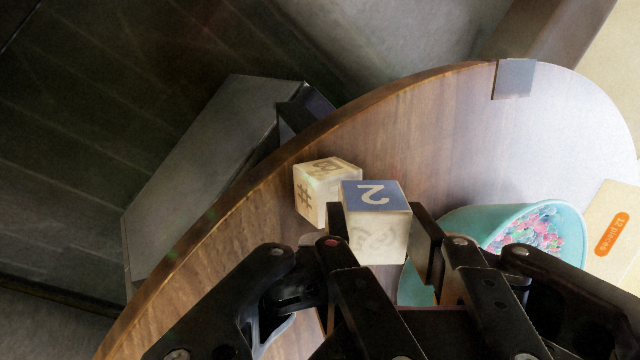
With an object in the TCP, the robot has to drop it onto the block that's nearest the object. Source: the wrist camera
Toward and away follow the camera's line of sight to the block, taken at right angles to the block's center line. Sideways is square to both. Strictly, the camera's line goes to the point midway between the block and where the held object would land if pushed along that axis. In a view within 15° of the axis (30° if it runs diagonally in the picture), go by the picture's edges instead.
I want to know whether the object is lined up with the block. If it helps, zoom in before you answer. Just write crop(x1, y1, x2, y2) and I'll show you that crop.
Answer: crop(260, 90, 450, 280)
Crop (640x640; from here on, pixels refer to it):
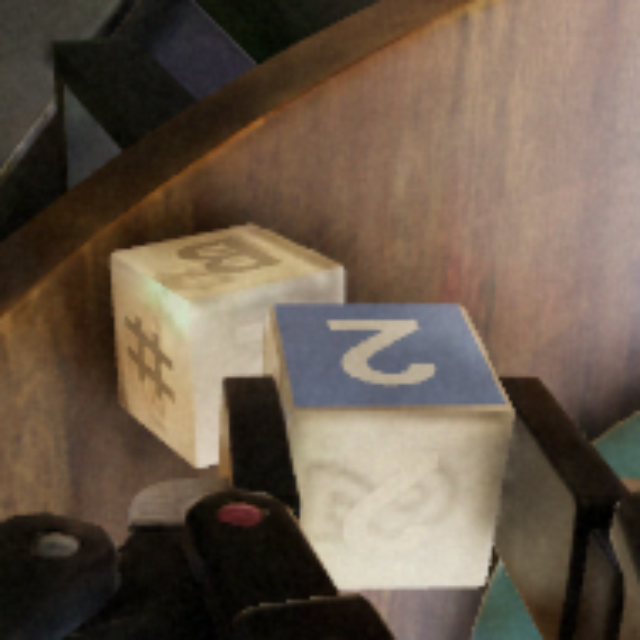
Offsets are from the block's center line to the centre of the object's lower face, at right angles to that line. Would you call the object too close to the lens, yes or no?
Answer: No
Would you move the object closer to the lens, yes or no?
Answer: Yes
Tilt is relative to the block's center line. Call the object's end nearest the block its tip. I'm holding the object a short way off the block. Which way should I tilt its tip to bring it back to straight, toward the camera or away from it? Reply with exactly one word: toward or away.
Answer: toward
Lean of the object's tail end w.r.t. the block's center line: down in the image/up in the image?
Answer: Down
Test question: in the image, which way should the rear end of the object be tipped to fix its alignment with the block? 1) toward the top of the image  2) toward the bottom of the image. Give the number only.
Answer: 1
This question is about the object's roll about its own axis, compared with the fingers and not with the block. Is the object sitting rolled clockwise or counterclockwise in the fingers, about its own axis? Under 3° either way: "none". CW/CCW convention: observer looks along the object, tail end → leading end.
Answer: none
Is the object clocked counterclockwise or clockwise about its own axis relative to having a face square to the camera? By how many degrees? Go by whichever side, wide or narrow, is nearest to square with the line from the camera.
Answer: Clockwise, 19°
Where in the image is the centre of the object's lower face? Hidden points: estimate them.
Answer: (356, 386)
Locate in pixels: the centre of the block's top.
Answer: (272, 367)
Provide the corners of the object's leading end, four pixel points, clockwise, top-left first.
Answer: (264, 300), (464, 300), (440, 465), (256, 466)
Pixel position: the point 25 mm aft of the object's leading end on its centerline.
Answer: (385, 484)
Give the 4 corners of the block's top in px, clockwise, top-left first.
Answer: (188, 301), (347, 263), (346, 426), (196, 472)
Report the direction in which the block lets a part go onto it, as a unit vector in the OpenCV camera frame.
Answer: [-0.49, -0.29, 0.82]
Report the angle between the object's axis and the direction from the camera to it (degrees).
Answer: 33°
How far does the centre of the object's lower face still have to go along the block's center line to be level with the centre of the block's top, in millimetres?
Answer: 16 mm
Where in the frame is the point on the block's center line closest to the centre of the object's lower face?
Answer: (327, 402)
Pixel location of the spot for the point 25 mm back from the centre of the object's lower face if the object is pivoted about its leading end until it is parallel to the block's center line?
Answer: (465, 450)
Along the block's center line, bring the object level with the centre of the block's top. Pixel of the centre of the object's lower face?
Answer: (300, 352)
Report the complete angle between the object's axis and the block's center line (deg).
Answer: 28°
